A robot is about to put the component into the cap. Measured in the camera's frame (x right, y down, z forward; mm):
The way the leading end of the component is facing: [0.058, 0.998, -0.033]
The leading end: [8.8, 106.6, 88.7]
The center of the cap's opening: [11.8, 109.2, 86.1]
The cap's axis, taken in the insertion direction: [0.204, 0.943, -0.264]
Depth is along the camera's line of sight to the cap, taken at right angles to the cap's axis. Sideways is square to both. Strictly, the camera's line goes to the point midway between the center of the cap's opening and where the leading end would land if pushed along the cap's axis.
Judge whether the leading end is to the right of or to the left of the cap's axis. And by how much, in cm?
left, 0.22 cm

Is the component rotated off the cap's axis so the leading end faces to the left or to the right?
left

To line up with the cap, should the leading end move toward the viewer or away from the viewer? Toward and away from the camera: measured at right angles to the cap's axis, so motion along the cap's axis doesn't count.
toward

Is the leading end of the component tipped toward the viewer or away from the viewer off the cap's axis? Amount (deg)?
away, 14°
